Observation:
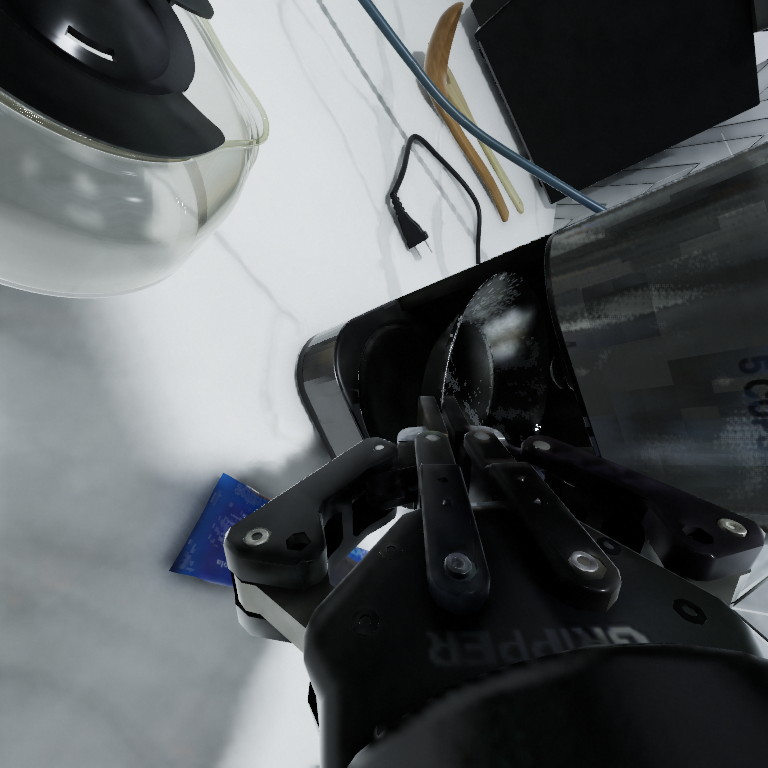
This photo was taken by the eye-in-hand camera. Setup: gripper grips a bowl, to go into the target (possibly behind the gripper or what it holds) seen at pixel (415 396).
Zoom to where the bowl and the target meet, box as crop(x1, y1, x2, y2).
crop(270, 230, 640, 600)
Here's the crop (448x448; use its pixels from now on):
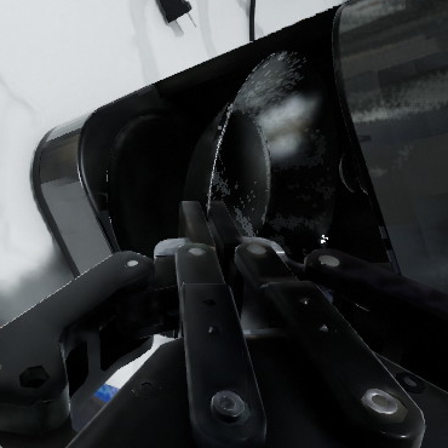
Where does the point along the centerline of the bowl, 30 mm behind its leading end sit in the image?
(288, 201)
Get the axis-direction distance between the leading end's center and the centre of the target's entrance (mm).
51.1 mm
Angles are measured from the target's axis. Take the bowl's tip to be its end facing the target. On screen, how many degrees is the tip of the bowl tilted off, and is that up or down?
15°, up
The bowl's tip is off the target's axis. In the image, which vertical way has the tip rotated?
Up
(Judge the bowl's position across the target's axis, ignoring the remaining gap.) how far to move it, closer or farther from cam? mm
farther, 20.3 mm
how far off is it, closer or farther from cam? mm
closer, 20.3 mm
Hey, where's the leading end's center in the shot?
(231, 194)
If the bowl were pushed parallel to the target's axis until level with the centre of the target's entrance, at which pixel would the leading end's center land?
(156, 208)
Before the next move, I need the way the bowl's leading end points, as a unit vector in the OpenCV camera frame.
[-0.73, -0.10, 0.68]
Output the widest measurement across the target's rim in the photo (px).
192 px
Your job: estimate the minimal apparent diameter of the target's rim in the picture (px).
116 px
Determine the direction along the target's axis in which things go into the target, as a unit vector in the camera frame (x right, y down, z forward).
[-0.72, 0.17, 0.67]
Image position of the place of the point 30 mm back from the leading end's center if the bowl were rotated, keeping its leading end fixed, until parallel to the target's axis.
(288, 184)
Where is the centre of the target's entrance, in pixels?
(176, 201)
